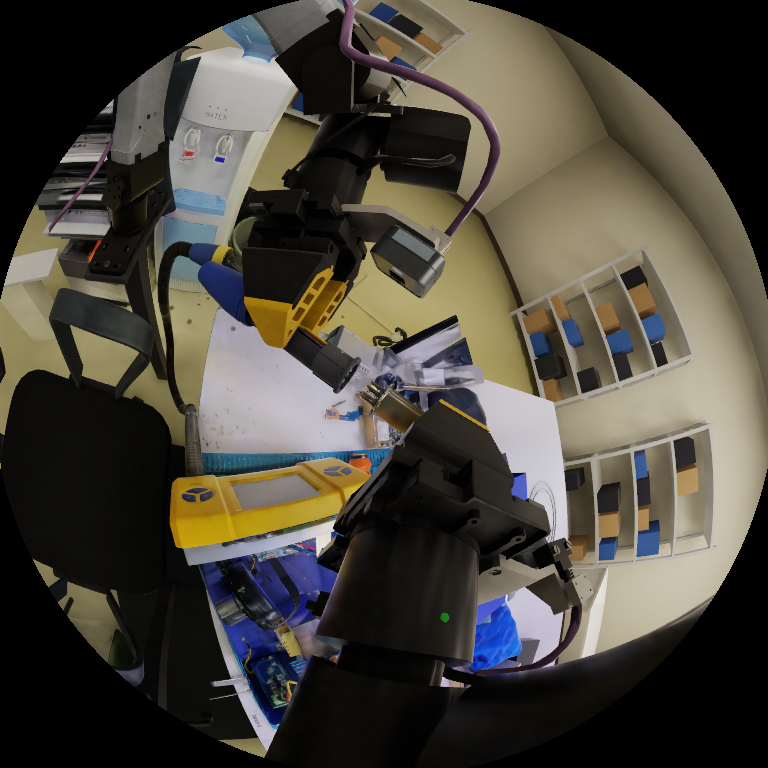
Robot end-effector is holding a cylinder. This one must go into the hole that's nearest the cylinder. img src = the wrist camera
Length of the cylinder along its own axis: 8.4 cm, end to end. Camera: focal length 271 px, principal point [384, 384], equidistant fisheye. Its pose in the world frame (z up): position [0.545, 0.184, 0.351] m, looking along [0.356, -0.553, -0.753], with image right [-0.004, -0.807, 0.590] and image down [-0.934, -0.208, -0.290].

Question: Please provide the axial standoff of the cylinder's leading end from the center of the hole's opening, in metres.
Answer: 0.015 m
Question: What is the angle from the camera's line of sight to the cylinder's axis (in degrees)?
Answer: 80 degrees
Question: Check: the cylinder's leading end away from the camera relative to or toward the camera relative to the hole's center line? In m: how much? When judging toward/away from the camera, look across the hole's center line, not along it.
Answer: Hard to tell from this view: somewhere between 0.012 m toward and 0.008 m away. I'd look again from closer, or from another side.
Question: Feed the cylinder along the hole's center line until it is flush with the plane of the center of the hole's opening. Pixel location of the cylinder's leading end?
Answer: [349, 376]
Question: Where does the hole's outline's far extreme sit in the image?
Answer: [350, 377]
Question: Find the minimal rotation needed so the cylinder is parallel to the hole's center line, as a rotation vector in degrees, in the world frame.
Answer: [4, -2, 4]
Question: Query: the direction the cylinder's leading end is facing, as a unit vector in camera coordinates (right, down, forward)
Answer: [-0.80, -0.58, 0.13]
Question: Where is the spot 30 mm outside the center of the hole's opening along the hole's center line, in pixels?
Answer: [384, 402]
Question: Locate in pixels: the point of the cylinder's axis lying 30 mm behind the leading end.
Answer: [401, 414]
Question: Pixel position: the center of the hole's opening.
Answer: [348, 376]
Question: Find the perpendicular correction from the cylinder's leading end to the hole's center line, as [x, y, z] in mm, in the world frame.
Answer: [-1.0, 1.2, 1.2]
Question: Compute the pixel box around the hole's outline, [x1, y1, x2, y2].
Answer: [339, 363, 358, 389]
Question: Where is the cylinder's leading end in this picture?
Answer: [366, 388]
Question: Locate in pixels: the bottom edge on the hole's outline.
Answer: [339, 389]
